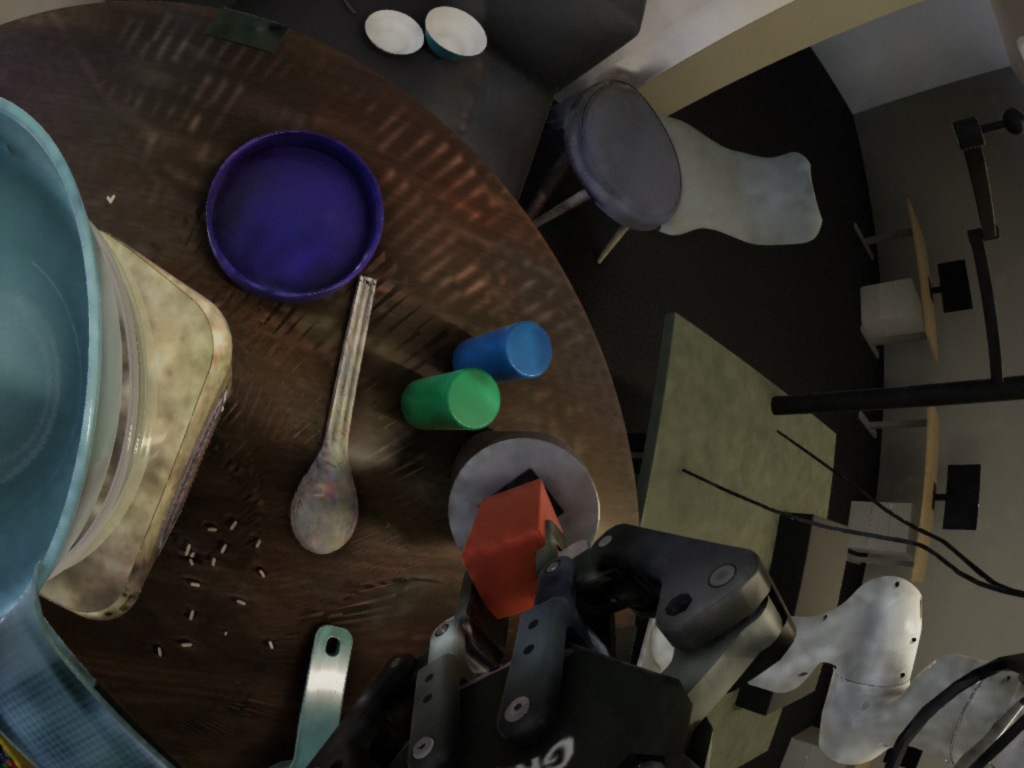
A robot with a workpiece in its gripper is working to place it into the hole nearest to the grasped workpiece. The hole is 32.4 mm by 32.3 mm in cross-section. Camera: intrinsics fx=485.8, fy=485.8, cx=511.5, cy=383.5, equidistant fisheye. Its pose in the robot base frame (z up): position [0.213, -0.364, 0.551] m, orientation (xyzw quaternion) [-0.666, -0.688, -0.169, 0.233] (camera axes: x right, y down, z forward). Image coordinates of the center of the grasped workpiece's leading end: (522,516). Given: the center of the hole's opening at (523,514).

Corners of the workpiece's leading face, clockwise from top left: (481,498), (540,477), (563,532), (505,552)
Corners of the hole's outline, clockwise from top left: (475,506), (530,467), (571,521), (516,558)
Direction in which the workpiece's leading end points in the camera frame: [0.07, -0.11, 0.99]
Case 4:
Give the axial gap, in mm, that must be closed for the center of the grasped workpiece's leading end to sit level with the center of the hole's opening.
Can't tell exactly from nearly end-on: roughly 0 to 9 mm. A look from the side would help.
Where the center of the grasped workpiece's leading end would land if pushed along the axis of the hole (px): (523,514)
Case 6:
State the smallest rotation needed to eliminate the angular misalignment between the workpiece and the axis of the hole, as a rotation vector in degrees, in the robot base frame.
[0, -6, -5]
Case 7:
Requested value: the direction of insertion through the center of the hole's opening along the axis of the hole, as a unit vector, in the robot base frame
[-0.08, 0.61, -0.79]
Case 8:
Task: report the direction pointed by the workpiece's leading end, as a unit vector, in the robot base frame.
[-0.21, 0.59, -0.78]
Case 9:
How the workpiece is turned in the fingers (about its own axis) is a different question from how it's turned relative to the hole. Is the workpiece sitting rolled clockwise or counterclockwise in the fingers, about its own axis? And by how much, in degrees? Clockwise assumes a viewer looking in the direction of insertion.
Clockwise, 14 degrees
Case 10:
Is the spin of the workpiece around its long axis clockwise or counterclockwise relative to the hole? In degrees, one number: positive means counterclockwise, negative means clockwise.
-15
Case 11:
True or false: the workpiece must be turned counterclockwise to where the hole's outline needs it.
True
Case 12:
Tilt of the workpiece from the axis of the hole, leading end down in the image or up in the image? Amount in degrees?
Up, 7 degrees
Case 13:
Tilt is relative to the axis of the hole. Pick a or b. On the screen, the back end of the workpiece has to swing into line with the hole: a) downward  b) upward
b
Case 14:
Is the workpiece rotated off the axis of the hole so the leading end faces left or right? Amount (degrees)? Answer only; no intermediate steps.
0 degrees
